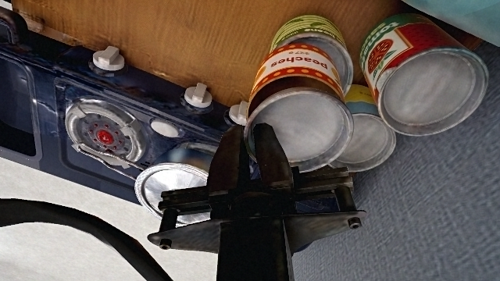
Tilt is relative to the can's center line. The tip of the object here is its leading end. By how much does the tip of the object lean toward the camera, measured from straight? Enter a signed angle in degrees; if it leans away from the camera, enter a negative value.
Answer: 5°
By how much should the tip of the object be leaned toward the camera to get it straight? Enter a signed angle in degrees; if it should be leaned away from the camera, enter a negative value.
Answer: -5°
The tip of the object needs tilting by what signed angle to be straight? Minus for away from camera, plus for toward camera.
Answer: -5°
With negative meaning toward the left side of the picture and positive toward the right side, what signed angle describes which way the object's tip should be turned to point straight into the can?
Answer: +9°
